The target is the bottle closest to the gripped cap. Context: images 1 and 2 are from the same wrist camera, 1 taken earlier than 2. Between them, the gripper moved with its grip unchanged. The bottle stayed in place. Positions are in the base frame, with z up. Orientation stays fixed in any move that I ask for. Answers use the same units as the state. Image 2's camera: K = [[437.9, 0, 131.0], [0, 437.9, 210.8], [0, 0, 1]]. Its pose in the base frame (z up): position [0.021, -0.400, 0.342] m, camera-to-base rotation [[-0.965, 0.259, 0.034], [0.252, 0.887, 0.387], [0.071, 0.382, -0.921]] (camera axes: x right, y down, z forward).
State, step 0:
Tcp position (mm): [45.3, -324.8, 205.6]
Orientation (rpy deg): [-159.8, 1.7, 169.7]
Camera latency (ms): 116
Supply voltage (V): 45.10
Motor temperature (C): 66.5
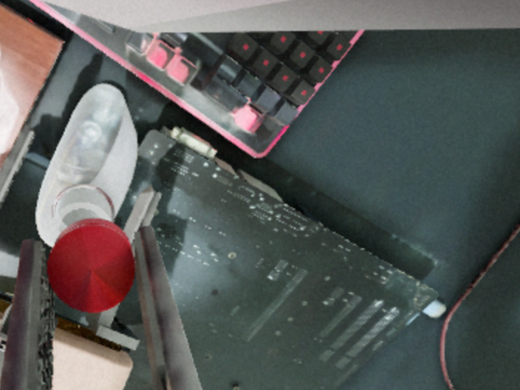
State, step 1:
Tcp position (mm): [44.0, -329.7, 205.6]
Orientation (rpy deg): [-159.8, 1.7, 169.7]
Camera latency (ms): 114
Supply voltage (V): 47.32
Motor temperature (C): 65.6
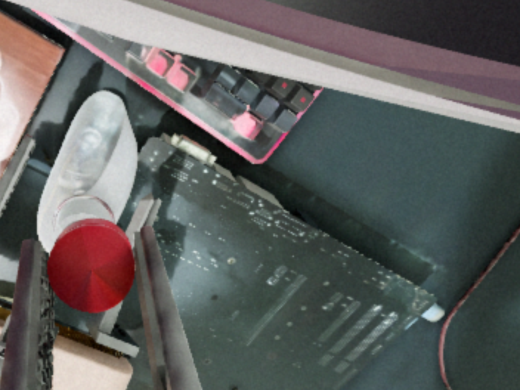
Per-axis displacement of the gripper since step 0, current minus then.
[-1.3, -4.9, 0.0]
